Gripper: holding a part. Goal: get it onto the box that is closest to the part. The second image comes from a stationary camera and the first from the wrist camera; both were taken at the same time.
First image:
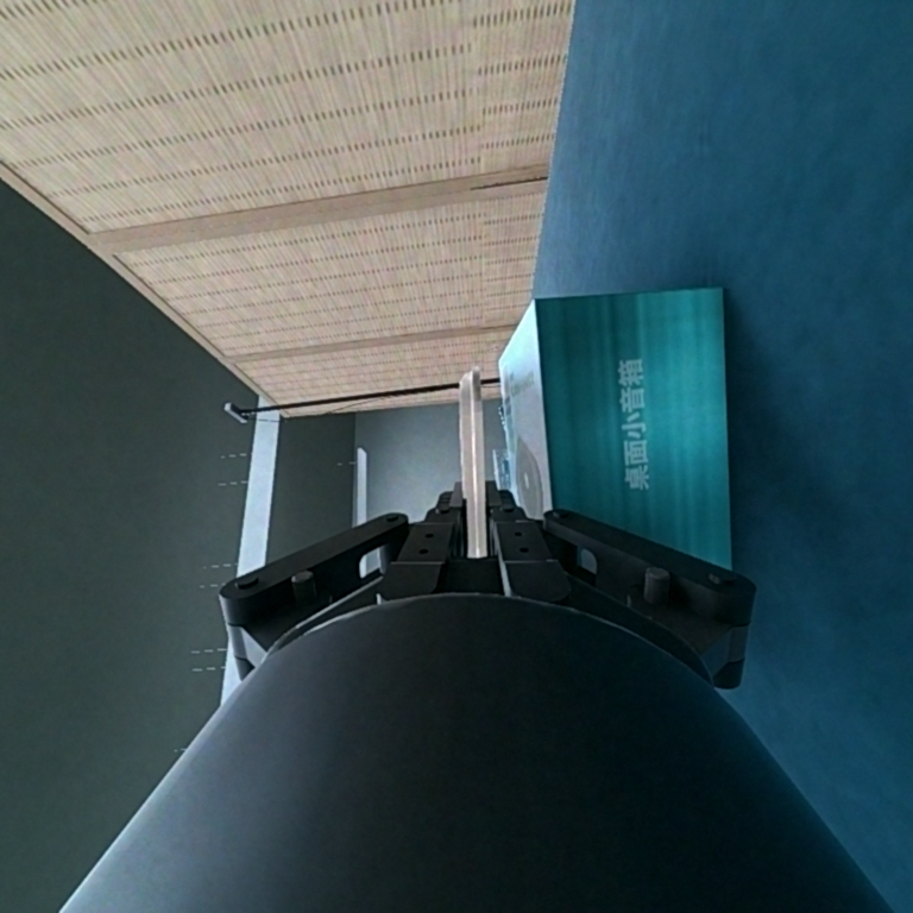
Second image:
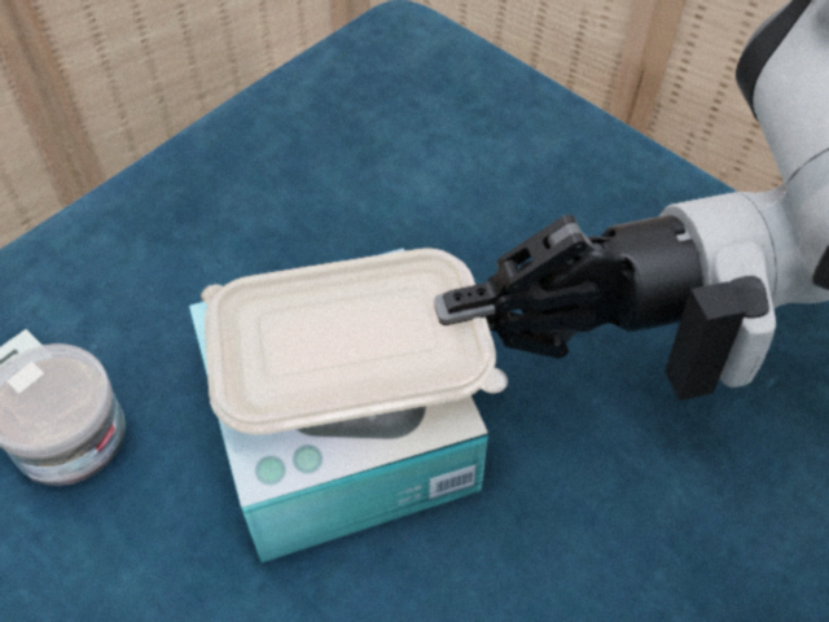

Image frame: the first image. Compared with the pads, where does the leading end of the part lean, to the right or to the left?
Right

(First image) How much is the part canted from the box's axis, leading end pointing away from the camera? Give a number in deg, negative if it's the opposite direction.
-1

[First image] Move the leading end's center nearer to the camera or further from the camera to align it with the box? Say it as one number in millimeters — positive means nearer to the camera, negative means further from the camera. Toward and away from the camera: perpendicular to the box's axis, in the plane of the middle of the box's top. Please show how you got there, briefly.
The first image: leading end at (481, 465), box at (521, 460)
The second image: leading end at (347, 336), box at (331, 366)
Let g be the gap along the axis, d the offset away from the first image's camera, and s the offset downward in the first image
s ≈ 0.4 mm
In the first image it looks 26.9 mm out along the axis: 0.99 g + 0.14 d = 26.9
In the second image it looks 12.7 mm across the axis (right is positive): -0.94 d + 0.35 s = 12.7
Solving: g = 29.1 mm, d = -13.4 mm
Answer: -13.4

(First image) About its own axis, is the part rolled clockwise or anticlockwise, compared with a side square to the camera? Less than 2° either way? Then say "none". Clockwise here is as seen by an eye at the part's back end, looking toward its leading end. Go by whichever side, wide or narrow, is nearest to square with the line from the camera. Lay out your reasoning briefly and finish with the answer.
Across its leading end, its midline runs from (477, 366) to (483, 551)
Square to the camera, that would run from (477, 370) to (484, 562)
So it's rolled about 17° clockwise
Answer: Clockwise

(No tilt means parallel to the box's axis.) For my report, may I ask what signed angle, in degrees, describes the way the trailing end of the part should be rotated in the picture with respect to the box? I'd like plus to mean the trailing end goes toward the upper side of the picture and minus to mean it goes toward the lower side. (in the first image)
-4°

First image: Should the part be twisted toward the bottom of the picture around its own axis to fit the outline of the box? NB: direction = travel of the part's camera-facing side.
No

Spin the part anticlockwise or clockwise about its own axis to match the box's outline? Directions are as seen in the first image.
Anticlockwise
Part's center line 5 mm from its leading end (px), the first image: (473, 466)
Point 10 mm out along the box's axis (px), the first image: (507, 462)
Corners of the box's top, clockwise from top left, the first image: (533, 296), (563, 648), (515, 534), (498, 361)
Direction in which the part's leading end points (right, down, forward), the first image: [1.00, -0.04, -0.06]
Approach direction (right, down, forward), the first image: [0.99, -0.11, -0.04]
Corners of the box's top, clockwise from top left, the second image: (186, 305), (404, 247), (488, 432), (242, 511)
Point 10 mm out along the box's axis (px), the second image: (330, 358)
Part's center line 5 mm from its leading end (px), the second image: (346, 331)
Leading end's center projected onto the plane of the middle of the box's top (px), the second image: (348, 359)
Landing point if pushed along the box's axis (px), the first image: (524, 461)

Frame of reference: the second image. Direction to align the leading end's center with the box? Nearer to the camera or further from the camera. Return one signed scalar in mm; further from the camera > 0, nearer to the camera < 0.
-4.6

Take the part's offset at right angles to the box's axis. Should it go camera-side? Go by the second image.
Yes.
